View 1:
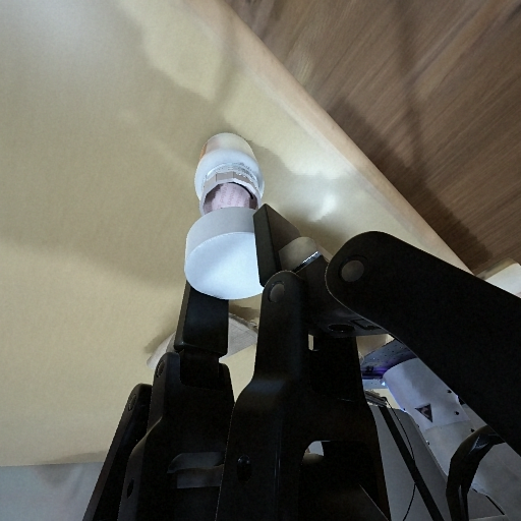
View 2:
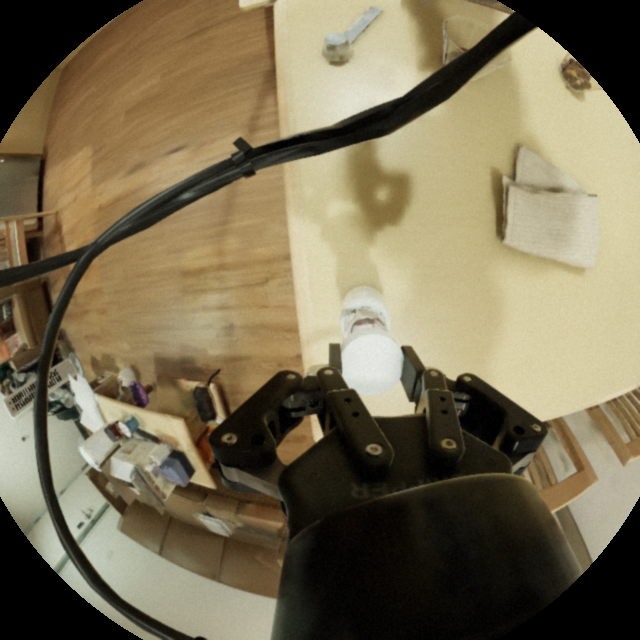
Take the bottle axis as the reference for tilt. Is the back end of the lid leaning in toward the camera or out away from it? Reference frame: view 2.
toward

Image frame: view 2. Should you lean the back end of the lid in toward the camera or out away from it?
away

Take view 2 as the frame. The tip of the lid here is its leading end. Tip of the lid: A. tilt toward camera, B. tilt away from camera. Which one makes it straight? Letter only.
A

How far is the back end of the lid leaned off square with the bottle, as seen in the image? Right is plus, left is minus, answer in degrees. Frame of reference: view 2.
6°
